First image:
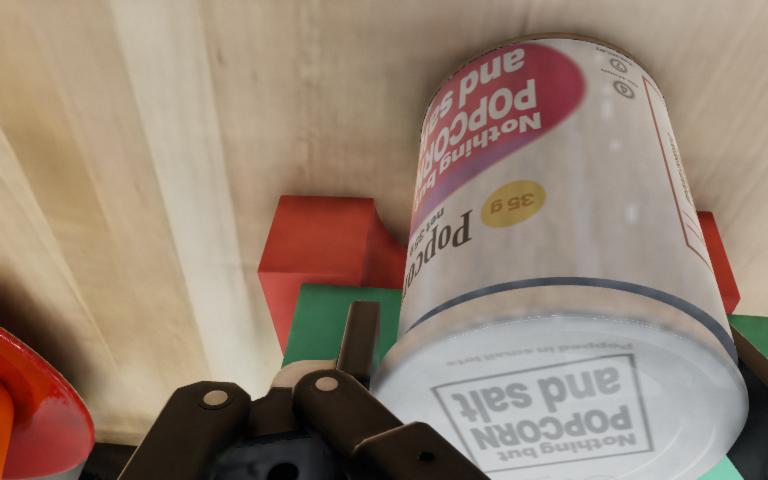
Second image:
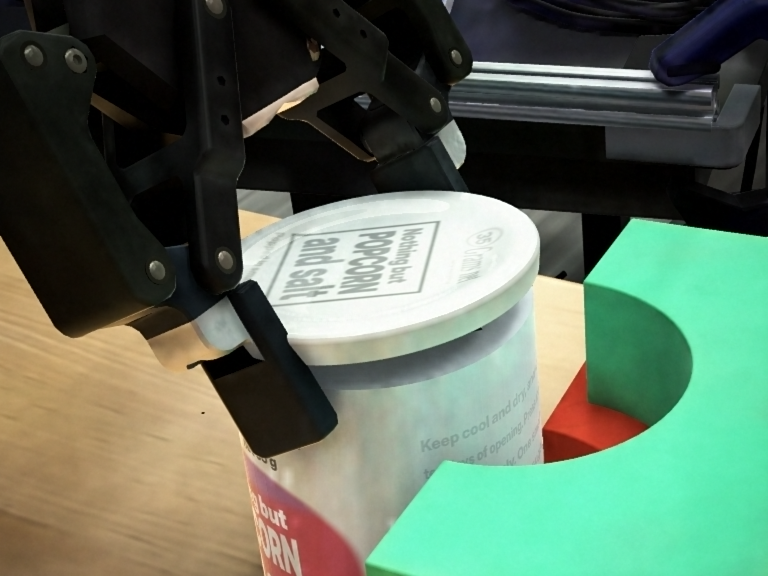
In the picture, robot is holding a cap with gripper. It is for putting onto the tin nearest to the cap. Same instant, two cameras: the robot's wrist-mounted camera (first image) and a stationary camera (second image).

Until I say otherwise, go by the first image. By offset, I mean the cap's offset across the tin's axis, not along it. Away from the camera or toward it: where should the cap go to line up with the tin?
Toward it
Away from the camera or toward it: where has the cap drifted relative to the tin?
Away from it
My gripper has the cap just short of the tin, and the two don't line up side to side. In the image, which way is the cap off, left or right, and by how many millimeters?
Left, 3.1 mm
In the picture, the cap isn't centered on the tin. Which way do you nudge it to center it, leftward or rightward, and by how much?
Rightward, 3.1 mm
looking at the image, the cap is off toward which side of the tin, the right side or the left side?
the left side
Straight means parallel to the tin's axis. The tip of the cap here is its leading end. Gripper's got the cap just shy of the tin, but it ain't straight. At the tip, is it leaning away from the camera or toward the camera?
Away
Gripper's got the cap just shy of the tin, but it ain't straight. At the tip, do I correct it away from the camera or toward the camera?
Toward
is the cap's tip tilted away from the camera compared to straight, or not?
yes
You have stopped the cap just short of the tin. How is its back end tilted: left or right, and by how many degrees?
Right, 4.0°
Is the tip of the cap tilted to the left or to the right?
The tip is tilted to the left.
